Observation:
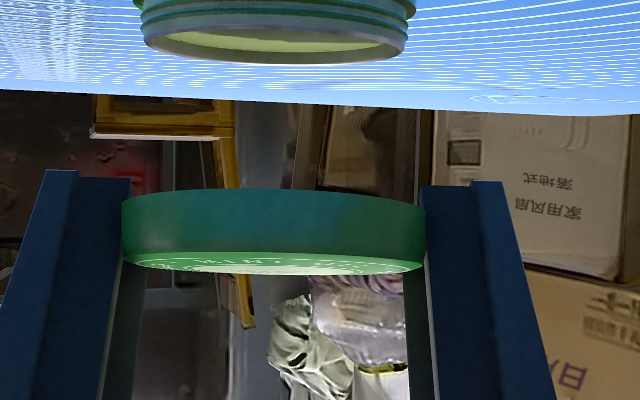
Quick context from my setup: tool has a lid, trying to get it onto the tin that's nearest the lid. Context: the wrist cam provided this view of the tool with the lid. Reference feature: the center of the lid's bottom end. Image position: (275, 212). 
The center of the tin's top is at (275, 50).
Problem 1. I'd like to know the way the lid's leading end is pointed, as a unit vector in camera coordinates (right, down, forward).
[0.02, -0.99, 0.15]
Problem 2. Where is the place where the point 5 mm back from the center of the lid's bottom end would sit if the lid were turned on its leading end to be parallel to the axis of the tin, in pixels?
(275, 244)
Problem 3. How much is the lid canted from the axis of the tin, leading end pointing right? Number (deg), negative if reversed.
+0.6
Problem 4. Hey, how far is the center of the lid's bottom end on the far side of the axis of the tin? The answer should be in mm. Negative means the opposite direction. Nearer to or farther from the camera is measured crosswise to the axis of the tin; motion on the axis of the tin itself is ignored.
-4.6
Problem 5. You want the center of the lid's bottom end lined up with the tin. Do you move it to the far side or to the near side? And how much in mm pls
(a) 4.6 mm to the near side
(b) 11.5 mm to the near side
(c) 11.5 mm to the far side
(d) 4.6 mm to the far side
d
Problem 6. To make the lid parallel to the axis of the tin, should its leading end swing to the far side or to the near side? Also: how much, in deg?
near side, 12.2 degrees
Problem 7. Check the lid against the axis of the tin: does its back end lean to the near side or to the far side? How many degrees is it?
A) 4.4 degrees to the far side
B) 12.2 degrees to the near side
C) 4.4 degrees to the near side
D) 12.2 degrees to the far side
B
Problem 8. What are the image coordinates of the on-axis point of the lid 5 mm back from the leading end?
(274, 244)
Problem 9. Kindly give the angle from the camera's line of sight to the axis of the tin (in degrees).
82.0 degrees
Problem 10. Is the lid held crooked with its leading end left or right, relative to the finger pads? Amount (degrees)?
0.0 degrees
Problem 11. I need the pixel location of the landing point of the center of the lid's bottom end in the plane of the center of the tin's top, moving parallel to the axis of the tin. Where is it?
(278, 46)
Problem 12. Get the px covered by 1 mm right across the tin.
6.3
